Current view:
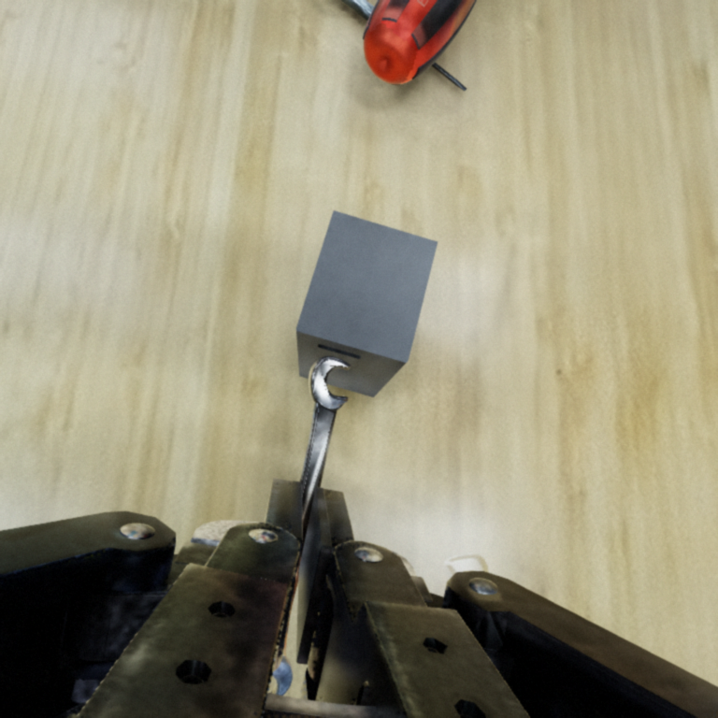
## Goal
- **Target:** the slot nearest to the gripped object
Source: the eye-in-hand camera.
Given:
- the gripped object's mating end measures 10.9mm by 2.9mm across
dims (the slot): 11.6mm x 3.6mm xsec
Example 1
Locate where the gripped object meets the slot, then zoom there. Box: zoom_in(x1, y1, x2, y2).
zoom_in(200, 310, 420, 530)
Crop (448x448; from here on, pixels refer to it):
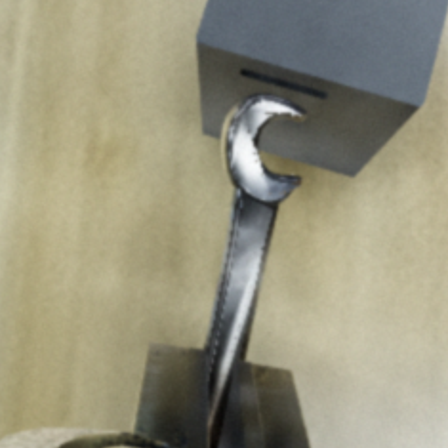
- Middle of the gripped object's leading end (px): [277, 95]
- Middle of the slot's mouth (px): [284, 84]
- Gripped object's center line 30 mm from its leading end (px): [226, 334]
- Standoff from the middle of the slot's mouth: 2.5 mm
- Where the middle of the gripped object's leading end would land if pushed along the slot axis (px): [282, 76]
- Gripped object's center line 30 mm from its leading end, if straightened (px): [206, 339]
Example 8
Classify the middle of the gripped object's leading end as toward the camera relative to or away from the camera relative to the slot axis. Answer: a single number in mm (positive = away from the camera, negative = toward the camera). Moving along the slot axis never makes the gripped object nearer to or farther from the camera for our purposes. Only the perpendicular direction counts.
-3.6
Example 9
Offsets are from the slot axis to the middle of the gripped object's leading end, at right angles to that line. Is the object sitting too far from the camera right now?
No
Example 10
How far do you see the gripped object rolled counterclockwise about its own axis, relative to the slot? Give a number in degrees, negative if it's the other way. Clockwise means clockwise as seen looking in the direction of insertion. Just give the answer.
-16.0
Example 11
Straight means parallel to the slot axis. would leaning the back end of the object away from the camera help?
no
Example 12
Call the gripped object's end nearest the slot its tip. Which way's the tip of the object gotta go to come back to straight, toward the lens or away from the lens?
Away
